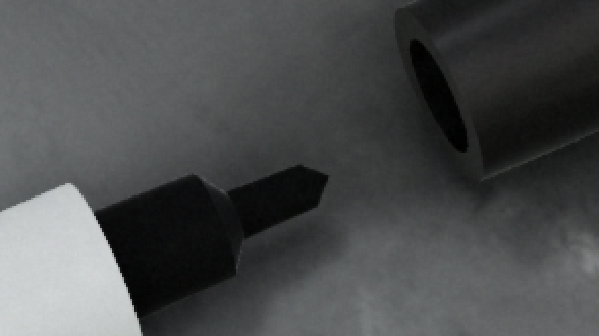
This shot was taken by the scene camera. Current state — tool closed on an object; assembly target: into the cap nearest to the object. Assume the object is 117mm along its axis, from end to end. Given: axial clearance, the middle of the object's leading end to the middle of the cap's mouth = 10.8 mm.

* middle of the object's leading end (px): [329, 176]
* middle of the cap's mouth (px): [438, 95]
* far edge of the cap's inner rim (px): [426, 101]
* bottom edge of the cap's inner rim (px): [465, 153]
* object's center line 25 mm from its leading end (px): [61, 288]
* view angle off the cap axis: 77 deg
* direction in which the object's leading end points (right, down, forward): [0.90, -0.39, 0.17]
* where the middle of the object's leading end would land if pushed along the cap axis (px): [441, 122]
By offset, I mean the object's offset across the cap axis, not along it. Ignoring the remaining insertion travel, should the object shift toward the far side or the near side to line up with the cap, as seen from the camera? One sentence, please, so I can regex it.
It should shift toward the near side.
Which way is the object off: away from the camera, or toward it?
away
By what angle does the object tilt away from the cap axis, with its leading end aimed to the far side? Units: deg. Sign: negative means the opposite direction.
2
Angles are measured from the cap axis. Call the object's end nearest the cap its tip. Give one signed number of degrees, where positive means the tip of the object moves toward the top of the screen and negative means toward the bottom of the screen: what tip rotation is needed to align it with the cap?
3
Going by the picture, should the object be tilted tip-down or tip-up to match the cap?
tip-up
